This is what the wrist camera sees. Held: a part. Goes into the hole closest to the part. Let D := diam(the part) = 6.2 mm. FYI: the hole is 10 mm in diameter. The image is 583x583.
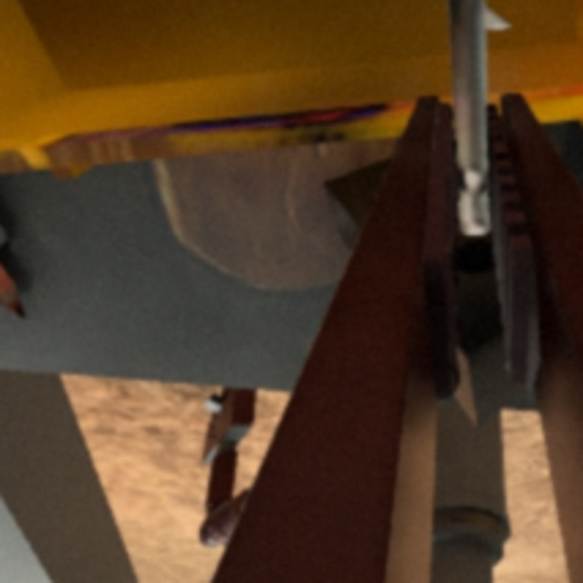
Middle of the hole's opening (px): (475, 256)
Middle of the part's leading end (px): (475, 229)
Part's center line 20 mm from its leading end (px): (471, 131)
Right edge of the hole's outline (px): (499, 254)
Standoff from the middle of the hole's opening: 0.0072 m
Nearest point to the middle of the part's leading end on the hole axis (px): (471, 229)
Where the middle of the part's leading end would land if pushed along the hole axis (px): (478, 257)

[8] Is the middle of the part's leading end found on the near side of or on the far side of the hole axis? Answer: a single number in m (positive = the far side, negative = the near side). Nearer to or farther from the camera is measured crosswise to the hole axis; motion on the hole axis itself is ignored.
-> -0.0003

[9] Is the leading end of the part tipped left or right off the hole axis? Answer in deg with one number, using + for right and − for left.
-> -4

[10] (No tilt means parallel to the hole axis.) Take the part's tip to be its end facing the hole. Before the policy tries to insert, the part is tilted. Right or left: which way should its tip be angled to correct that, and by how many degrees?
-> Right, 4 degrees

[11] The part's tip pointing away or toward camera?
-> toward

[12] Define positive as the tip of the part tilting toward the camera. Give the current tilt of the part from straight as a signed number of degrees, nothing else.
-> 11
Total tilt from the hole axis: 12 deg
